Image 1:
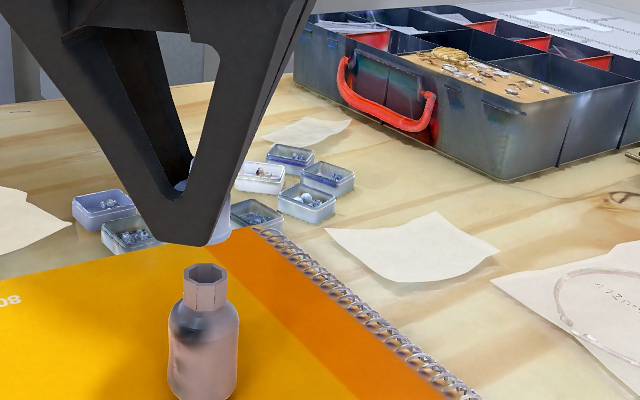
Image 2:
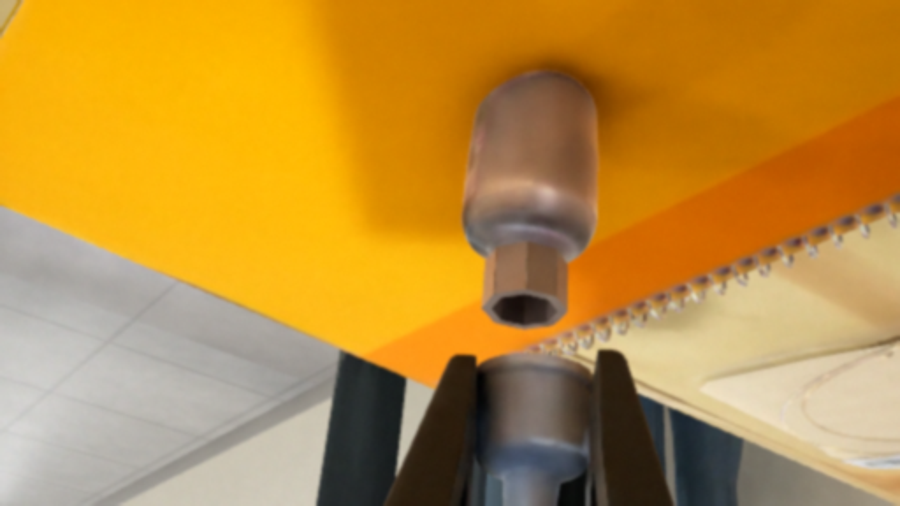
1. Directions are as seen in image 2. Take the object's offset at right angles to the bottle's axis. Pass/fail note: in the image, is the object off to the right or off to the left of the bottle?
Off to the right

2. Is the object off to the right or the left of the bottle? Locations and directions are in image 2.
It's off to the right.

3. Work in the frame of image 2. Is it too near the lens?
Yes

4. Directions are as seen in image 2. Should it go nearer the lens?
No

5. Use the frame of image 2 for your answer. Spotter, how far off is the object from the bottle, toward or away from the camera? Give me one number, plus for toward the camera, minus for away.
+3 mm
